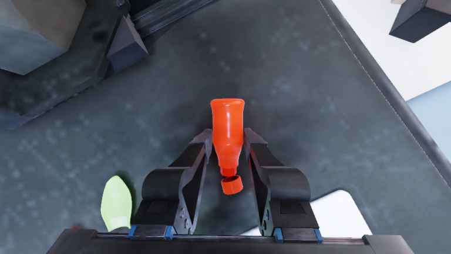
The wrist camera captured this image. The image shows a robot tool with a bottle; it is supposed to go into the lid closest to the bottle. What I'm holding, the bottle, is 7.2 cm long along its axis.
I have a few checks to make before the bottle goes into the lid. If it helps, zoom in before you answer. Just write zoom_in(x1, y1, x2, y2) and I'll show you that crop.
zoom_in(180, 110, 280, 210)
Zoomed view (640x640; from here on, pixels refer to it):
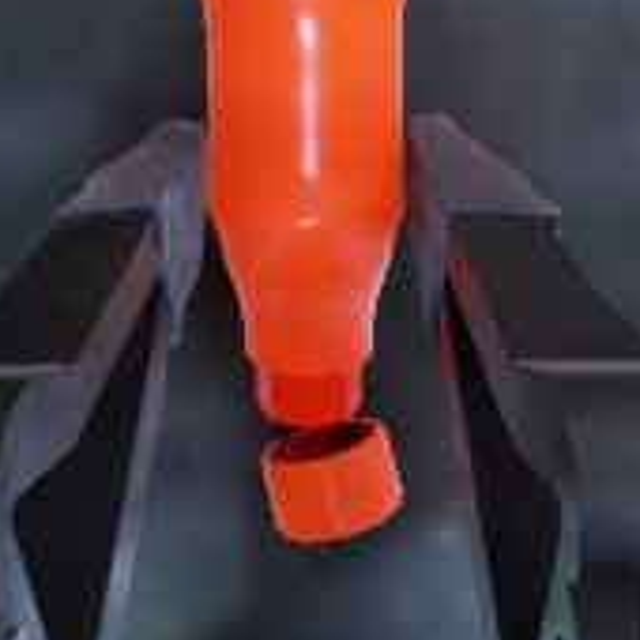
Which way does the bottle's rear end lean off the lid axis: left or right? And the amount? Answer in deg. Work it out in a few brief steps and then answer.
Leading end at (309,402)
50 mm back along its center line: (305,83)
If it were straight, that would be at (228,88)
The difference has a component of 72.0 px right
At about 6.71 px/mm, that's 72.0 / 6.71 = 10.7 mm
Its rear end leans asin(10.7 / 50) = 12° that way, so its leading end points left
So: 12 deg right
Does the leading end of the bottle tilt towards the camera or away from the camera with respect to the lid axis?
Away
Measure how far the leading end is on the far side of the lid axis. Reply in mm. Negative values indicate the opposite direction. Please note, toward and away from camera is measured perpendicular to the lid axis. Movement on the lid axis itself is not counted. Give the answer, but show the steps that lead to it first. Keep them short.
Leading end at (309,402), lid at (322,440)
Gap along the axis ≈ 7.8 mm
Pushed straight in, it lands at (322,451)
Its miss has a component of 10.6 px towards the camera
Scale that way ≈ 1.86 px/mm
Offset = 10.6 / 1.86 = 5.7 mm
So: -5.7
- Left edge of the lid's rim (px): (268,455)
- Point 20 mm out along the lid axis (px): (290,318)
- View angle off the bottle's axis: 62 deg
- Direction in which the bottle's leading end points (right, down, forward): [0.02, 0.97, 0.22]
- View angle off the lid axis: 74 deg
